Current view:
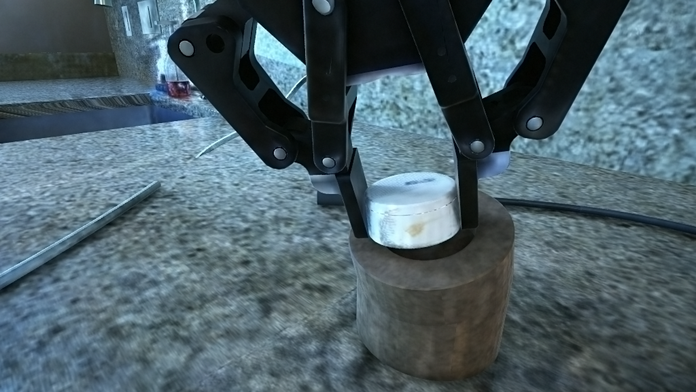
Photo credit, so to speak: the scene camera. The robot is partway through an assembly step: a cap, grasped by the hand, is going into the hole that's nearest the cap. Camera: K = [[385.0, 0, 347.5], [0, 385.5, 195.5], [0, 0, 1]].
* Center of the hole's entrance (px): [426, 226]
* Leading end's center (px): [413, 226]
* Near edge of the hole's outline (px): [432, 260]
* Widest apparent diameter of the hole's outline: 96 px
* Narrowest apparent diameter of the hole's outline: 61 px
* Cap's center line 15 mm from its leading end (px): [410, 195]
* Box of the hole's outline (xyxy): [380, 199, 476, 260]
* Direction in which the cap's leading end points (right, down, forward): [0.17, 0.92, 0.35]
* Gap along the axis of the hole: 4.9 mm
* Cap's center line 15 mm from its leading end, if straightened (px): [409, 199]
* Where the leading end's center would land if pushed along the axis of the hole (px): [415, 234]

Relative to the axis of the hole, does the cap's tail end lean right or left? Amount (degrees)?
Right, 1°

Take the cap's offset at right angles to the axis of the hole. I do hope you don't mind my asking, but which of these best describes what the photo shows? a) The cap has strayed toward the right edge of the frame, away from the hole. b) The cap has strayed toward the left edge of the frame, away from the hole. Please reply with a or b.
b

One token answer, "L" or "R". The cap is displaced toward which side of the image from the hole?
L

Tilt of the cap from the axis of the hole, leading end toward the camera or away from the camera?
Toward

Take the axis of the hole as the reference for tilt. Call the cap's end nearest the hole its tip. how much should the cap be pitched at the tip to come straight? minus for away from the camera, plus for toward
-13°

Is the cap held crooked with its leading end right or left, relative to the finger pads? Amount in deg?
0°

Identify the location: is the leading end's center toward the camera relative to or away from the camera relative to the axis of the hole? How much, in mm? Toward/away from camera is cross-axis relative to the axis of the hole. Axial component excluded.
Toward, 4.3 mm
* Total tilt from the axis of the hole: 13°
